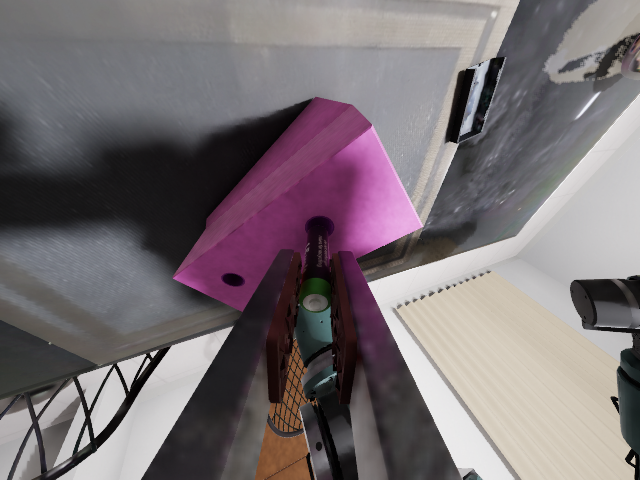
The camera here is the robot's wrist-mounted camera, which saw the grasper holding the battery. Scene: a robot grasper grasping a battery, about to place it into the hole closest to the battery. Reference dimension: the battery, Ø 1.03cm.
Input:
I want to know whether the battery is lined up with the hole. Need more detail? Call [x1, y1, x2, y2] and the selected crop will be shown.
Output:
[260, 180, 370, 290]
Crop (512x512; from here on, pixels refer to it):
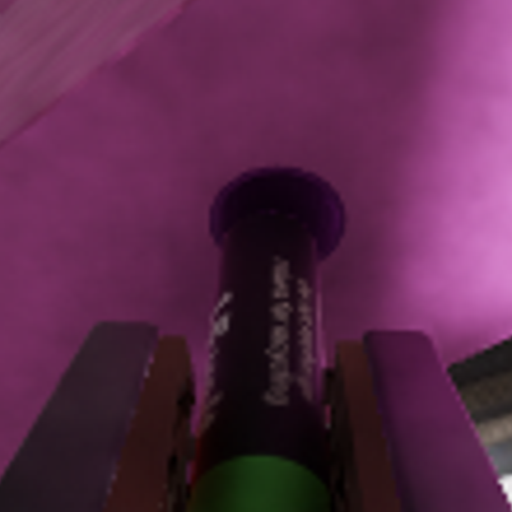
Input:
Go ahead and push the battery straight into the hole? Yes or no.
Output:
No. Swing the battery's tail end 10.7 deg further from the camera, pivoting on its leading end. Shift the battery 1 mm to the right and 2 mm nearer to the camera. Then guide it straight in.
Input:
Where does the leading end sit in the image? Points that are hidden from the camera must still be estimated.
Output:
(268, 251)
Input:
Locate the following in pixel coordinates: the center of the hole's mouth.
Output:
(277, 222)
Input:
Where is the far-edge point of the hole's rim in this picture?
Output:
(278, 268)
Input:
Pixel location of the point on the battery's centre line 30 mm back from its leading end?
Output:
(262, 438)
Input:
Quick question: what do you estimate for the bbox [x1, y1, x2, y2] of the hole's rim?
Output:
[217, 173, 337, 268]
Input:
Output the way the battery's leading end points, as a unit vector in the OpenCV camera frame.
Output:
[0.01, -0.51, 0.86]
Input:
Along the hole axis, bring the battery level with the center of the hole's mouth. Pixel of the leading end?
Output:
(268, 234)
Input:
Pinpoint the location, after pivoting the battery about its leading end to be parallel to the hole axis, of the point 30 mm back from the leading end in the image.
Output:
(270, 486)
